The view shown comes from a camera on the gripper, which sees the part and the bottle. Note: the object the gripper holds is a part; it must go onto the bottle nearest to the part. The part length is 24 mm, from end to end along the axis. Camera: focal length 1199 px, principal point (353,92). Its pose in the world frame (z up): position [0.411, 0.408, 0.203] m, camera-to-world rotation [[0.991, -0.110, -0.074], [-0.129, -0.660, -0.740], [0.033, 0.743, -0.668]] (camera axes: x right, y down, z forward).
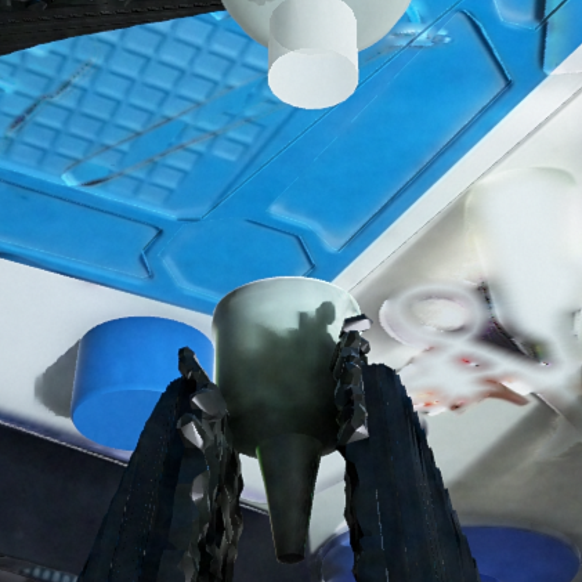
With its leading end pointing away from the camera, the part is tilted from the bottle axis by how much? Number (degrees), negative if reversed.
0
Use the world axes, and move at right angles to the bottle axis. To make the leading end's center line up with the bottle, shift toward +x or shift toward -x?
+x
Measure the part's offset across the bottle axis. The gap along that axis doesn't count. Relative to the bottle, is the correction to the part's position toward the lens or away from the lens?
Away from the lens
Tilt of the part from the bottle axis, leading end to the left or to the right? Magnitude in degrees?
1 degree left
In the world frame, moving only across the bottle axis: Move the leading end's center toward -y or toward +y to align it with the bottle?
-y
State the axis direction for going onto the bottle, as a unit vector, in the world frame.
[0.00, 0.00, -1.00]
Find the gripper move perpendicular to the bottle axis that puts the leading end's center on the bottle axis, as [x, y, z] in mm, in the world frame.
[2.6, -2.4, 0.0]
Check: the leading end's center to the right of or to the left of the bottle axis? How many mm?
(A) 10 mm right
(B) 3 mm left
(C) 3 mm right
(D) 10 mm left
B
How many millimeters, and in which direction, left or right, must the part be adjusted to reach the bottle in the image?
3 mm, right
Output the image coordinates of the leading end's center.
(286,317)
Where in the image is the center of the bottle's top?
(313,79)
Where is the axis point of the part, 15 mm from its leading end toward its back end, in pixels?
(290,461)
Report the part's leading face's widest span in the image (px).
150
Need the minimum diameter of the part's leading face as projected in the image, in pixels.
80
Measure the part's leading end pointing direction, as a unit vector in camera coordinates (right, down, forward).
[-0.06, -0.74, 0.67]
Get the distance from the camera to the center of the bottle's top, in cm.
14.3 cm
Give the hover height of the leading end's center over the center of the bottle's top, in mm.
34
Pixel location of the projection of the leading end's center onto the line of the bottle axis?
(316,327)
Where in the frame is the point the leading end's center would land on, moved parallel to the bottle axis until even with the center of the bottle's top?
(288,68)
